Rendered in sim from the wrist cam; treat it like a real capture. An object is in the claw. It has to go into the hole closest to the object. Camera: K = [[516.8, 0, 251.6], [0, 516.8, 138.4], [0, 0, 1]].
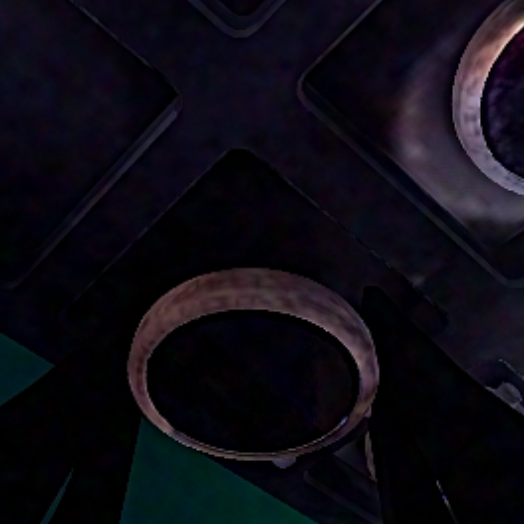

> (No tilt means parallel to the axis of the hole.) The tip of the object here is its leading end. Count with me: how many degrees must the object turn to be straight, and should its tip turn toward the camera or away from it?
2 degrees, away from the camera.

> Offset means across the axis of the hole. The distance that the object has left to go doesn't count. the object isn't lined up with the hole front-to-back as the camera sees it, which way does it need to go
back, away from the camera

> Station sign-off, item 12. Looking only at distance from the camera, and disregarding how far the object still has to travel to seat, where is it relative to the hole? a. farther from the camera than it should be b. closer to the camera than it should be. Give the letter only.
b
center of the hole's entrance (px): [254, 324]
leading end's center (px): [253, 352]
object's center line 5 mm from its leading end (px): [252, 374]
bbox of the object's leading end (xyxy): [138, 262, 370, 425]
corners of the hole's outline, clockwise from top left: [53, 321], [237, 139], [462, 327], [267, 455]
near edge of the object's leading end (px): [256, 262]
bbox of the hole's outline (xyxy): [53, 139, 462, 455]
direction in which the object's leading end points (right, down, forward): [0.03, -0.46, 0.89]
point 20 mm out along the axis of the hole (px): [251, 405]
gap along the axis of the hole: 12.9 mm
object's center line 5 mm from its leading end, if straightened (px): [252, 374]
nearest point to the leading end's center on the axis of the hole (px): [253, 373]
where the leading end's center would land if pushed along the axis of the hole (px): [255, 304]
